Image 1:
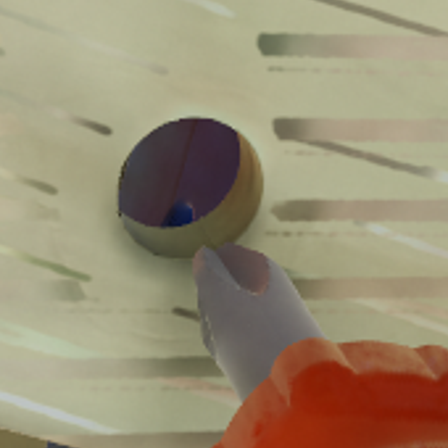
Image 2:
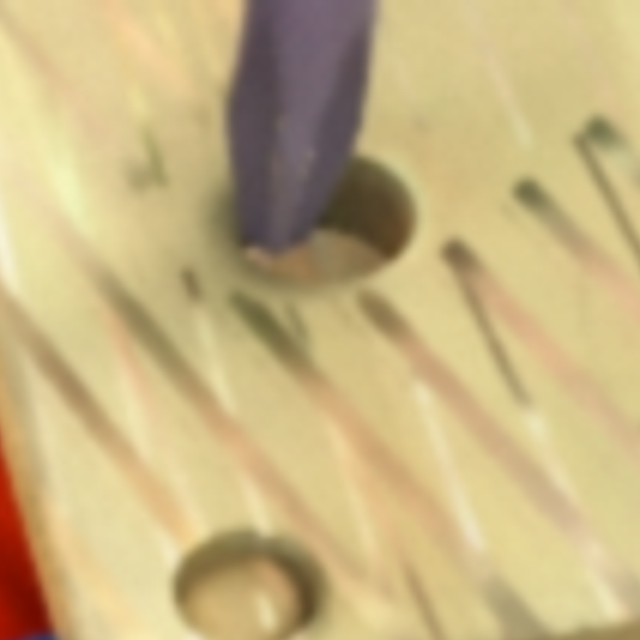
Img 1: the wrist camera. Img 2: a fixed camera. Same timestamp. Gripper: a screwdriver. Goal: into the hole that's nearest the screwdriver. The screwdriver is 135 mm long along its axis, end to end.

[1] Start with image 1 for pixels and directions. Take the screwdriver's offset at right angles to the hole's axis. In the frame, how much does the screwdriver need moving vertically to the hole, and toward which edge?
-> 7.0 mm, toward the top edge

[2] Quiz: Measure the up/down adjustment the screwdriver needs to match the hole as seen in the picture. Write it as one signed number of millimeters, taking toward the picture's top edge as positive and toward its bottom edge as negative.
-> +7.0 mm

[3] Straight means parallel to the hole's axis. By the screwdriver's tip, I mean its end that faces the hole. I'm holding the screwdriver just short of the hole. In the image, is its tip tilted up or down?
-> Down

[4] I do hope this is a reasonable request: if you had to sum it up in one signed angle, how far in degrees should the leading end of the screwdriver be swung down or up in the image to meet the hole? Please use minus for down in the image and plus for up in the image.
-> +4°

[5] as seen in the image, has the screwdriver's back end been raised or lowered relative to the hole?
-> it's been raised.

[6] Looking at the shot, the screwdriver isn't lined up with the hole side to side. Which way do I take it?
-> Left

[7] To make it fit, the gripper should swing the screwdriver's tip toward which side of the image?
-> Left

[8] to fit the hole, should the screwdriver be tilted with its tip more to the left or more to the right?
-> left

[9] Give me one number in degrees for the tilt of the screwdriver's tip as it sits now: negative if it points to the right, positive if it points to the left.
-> -2°
